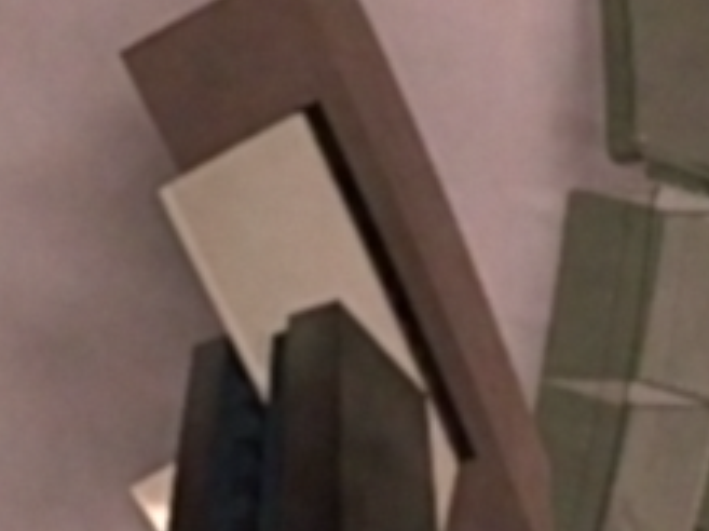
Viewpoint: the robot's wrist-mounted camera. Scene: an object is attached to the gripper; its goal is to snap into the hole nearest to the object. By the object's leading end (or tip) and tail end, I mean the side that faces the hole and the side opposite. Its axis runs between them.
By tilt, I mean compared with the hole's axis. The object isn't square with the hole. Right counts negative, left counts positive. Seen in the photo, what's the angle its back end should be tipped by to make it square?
-3°
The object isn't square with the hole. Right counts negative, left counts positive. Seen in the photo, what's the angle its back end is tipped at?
3°
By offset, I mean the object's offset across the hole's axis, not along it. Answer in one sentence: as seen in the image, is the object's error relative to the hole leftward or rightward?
Its error is leftward.
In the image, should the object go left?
No
